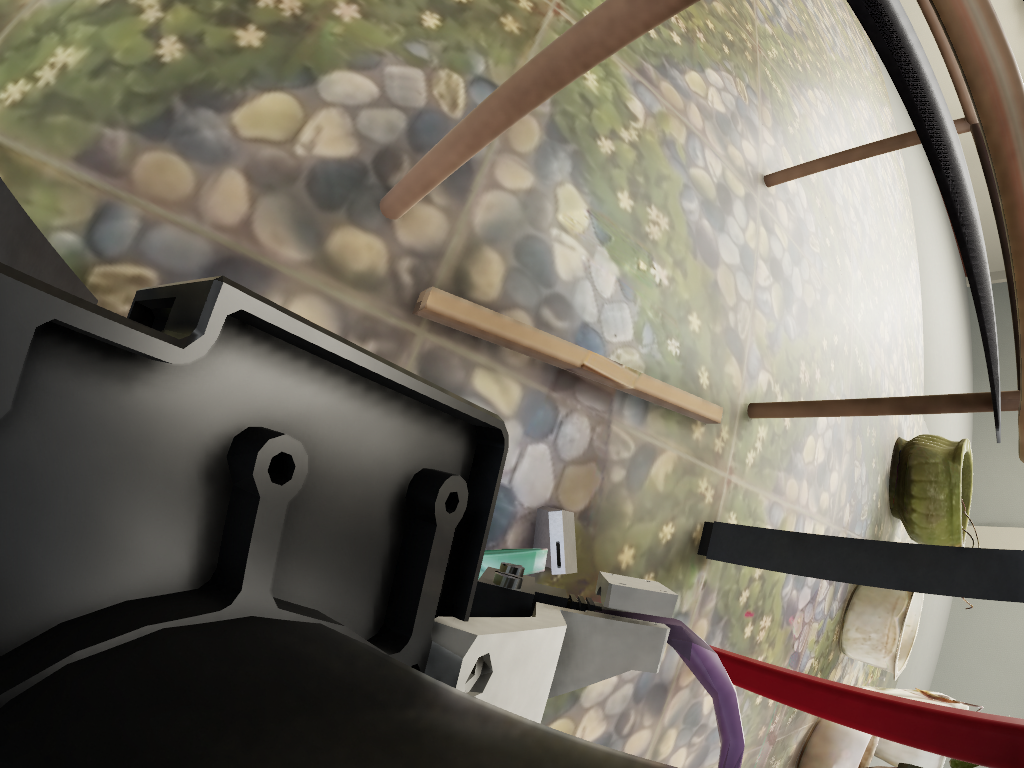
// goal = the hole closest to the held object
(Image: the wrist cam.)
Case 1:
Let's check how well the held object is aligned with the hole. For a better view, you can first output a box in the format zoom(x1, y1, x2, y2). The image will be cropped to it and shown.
zoom(490, 520, 590, 620)
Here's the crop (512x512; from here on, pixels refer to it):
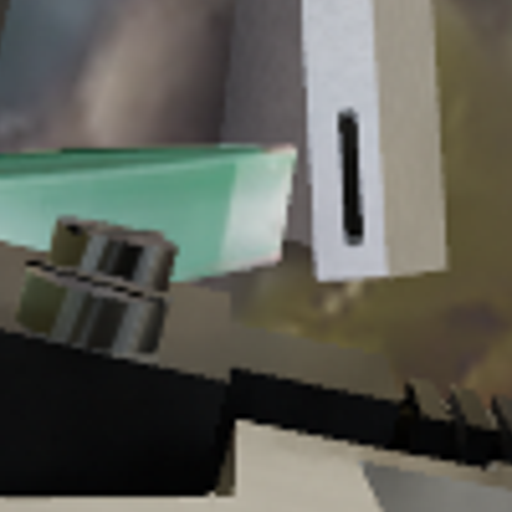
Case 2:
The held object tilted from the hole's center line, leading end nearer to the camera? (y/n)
yes
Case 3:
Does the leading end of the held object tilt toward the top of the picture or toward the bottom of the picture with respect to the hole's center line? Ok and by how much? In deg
up, 1.0°
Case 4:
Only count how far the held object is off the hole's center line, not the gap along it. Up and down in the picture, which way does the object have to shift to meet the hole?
Up
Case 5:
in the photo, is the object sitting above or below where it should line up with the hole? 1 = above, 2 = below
2
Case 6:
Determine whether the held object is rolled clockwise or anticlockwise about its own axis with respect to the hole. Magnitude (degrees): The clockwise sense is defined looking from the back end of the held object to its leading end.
clockwise, 13.7°
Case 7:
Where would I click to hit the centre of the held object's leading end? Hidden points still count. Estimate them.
(282, 204)
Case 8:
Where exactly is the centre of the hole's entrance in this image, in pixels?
(350, 177)
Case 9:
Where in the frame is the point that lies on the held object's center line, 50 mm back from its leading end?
(97, 220)
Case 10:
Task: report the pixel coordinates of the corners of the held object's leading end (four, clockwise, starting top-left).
(286, 144), (298, 146), (278, 263), (266, 261)
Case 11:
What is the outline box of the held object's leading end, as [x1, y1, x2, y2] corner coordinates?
[266, 144, 298, 263]
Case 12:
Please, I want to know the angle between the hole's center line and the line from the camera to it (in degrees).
17.7°
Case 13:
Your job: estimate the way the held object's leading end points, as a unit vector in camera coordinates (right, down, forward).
[0.45, 0.27, 0.85]
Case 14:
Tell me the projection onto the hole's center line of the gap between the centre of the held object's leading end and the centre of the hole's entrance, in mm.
30.1 mm
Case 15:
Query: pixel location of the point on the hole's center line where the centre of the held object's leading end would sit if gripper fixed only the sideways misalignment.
(276, 180)
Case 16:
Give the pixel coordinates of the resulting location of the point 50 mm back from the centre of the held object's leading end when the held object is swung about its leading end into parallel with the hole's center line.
(127, 211)
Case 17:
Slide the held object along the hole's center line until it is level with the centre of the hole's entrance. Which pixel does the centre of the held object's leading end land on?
(356, 200)
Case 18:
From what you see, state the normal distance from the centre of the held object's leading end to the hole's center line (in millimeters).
3.1 mm
